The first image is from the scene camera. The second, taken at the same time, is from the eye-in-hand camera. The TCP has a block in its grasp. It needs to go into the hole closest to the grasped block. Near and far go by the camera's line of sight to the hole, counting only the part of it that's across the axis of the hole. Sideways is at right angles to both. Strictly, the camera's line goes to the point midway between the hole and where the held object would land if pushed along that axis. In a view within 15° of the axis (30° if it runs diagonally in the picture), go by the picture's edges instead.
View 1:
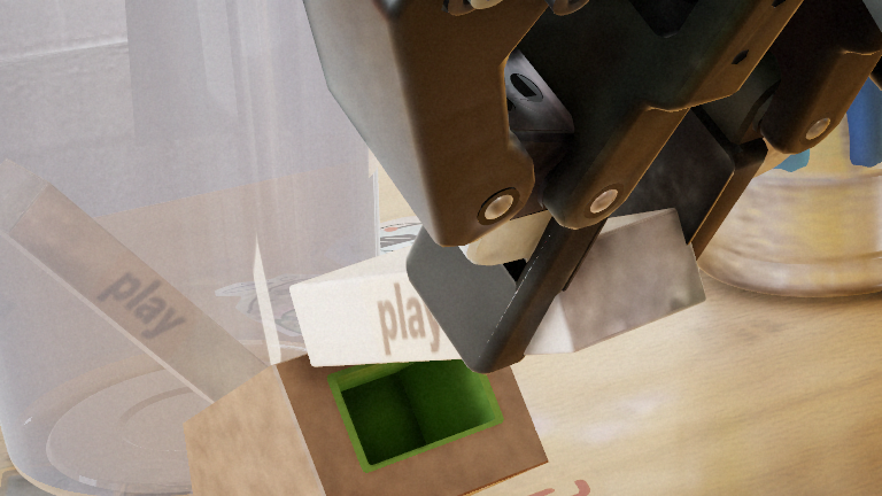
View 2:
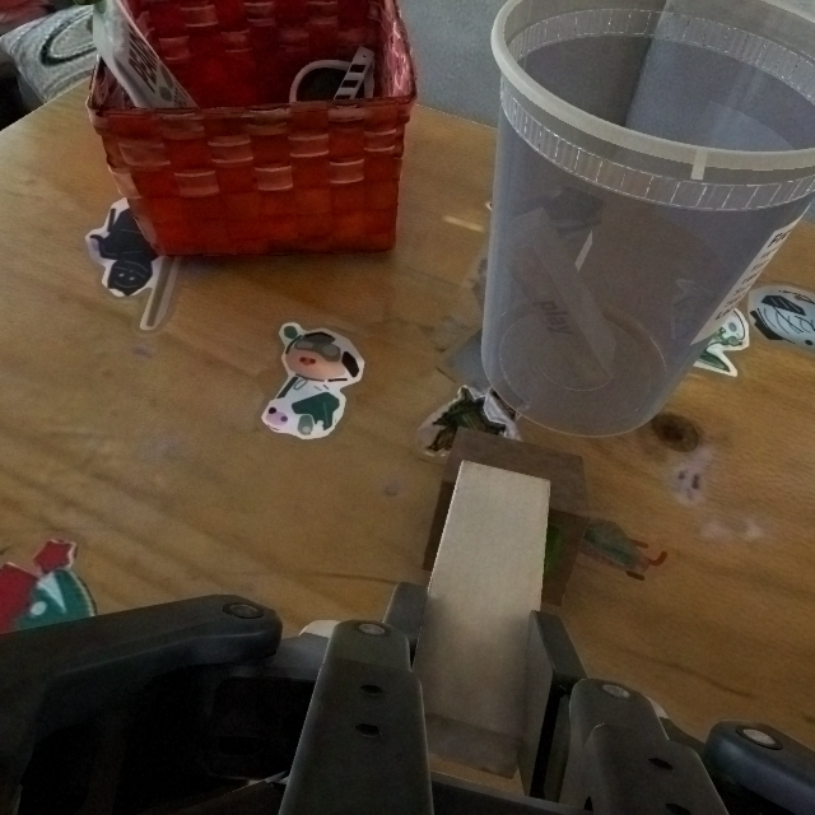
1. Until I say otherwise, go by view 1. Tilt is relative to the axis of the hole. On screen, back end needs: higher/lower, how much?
Higher, 13°
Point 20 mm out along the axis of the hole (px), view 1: [470, 370]
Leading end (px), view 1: [360, 305]
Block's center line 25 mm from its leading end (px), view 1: [437, 297]
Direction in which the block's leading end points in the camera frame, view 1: [-0.52, 0.07, 0.85]
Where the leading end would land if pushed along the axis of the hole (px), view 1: [349, 313]
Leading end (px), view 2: [501, 488]
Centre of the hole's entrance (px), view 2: [508, 539]
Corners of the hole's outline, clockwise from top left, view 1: [335, 378], [462, 334], [496, 419], [369, 466]
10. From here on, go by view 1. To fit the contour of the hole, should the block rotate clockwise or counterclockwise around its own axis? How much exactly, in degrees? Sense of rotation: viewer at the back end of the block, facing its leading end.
1 degree clockwise
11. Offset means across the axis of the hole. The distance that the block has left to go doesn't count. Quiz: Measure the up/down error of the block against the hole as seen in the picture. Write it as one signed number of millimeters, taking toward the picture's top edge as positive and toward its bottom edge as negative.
+18.3 mm
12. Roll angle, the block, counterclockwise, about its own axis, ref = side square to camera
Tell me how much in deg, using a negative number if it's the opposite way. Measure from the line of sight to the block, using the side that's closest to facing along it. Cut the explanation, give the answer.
12
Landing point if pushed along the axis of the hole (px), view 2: [502, 481]
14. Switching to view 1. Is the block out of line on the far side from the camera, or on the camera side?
On the camera side, 2.7 mm.
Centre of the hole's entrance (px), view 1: [417, 399]
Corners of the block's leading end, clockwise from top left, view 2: [462, 458], [551, 479], [539, 517], [454, 497]
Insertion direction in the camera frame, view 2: [0.18, -0.33, 0.93]
